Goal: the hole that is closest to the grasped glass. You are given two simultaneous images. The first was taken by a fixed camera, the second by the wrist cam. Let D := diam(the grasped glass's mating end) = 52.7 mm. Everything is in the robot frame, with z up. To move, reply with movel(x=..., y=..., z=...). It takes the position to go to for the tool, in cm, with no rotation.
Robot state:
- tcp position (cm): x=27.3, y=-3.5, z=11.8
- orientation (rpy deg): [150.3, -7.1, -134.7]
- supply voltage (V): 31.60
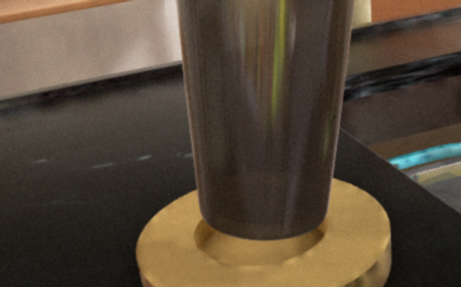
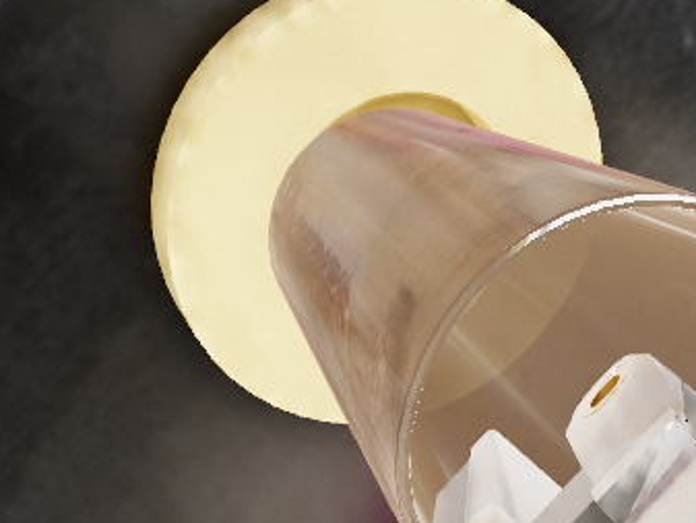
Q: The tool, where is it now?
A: x=27.3, y=-3.5, z=11.8

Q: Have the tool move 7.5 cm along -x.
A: movel(x=19.8, y=-3.5, z=11.8)
